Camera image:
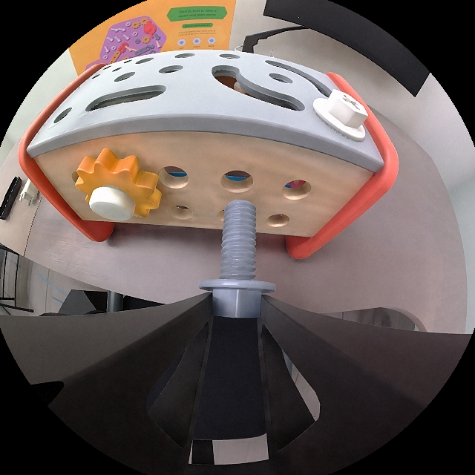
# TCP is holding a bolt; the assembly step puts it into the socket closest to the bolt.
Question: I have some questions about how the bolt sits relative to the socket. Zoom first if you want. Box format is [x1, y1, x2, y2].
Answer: [90, 110, 330, 350]
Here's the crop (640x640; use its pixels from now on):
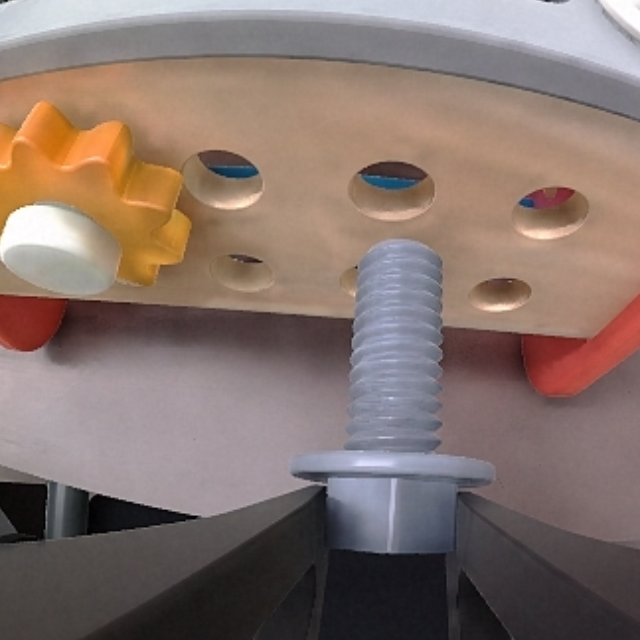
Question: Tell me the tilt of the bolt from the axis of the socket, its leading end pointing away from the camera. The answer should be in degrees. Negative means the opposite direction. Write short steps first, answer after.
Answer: If it were straight, the bolt would be seen about 53° from end-on
It's seen about 58° from end-on
Its back end leans 58 - 53 = 5° farther from the camera, so its leading end points closer to the camera
=> -5
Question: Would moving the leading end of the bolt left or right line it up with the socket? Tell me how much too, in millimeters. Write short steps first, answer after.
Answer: Leading end at (403, 257), socket at (391, 192)
Gap along the axis ≈ 14.0 mm
Pushed straight in, it lands at (403, 203)
Its miss has a component of 11.9 px right
Scale that way ≈ 4.9 px/mm
Offset = 11.9 / 4.9 = 2.4 mm
=> Left, 2.4 mm
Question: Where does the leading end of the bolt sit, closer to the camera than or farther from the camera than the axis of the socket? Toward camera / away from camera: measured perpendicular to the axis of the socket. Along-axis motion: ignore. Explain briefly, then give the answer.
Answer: Leading end at (403, 257), socket at (391, 192)
Gap along the axis ≈ 14.0 mm
Pushed straight in, it lands at (403, 203)
Its miss has a component of 10.7 px farther from the camera
Scale that way ≈ 3.35 px/mm
Offset = 10.7 / 3.35 = 3.2 mm
=> Farther
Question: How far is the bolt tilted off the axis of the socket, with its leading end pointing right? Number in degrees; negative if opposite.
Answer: 1
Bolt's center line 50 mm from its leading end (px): (391, 535)
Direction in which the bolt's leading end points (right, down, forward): [0.04, -0.93, 0.37]
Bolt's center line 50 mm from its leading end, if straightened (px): (400, 535)
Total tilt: 5°
